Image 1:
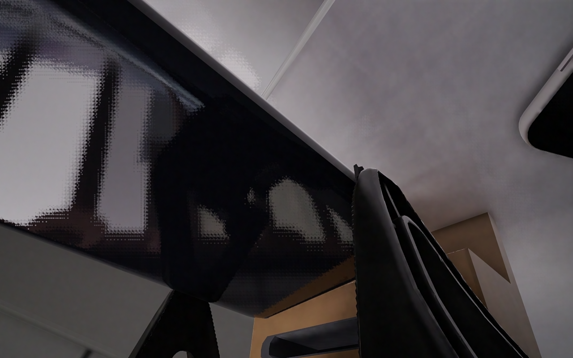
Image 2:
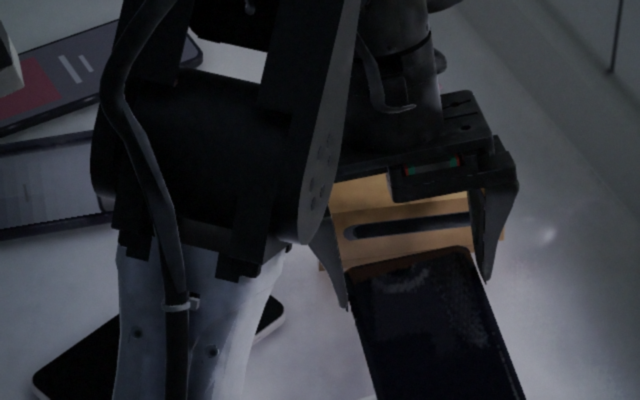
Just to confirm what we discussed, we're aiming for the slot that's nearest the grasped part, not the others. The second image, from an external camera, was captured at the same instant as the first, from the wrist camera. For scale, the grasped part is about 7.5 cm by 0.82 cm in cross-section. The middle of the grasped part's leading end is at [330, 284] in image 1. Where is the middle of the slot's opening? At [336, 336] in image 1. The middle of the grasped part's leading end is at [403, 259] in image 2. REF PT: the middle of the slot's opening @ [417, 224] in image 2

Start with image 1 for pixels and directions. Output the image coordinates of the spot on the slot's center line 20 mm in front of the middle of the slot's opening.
[298, 322]

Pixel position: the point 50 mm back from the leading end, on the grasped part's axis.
[208, 222]

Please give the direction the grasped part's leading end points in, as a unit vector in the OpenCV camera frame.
[0.72, 0.49, 0.50]

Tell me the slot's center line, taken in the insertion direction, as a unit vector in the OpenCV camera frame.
[0.72, 0.48, 0.50]

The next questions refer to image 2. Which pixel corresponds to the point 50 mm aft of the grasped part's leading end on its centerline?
[420, 308]

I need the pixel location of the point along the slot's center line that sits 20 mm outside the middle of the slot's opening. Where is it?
[424, 243]

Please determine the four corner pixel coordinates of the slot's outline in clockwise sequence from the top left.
[352, 225], [481, 210], [481, 223], [352, 239]

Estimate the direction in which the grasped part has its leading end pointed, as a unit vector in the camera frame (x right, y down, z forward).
[-0.15, -0.53, 0.83]

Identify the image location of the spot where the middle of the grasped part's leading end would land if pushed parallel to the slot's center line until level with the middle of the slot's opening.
[398, 243]

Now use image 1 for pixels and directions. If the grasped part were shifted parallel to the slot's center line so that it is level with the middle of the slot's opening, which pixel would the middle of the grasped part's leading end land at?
[359, 298]

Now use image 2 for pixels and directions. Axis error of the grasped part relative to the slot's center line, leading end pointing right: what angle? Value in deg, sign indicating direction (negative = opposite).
+1

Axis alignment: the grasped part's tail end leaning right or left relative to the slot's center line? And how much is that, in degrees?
Left, 1°

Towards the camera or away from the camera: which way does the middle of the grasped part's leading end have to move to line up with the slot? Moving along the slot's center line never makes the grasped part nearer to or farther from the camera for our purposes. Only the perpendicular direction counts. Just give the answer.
Towards

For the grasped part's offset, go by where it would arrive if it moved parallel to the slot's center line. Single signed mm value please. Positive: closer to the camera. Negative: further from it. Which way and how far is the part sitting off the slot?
-7.7

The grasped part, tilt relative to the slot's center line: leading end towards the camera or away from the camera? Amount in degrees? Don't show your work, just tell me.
Towards, 1°

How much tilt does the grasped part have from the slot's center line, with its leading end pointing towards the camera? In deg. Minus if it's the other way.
+1

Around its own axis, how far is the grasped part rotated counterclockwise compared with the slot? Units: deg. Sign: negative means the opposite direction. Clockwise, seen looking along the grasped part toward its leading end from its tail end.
+6

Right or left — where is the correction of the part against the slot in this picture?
Right

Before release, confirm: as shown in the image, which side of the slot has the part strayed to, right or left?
Left
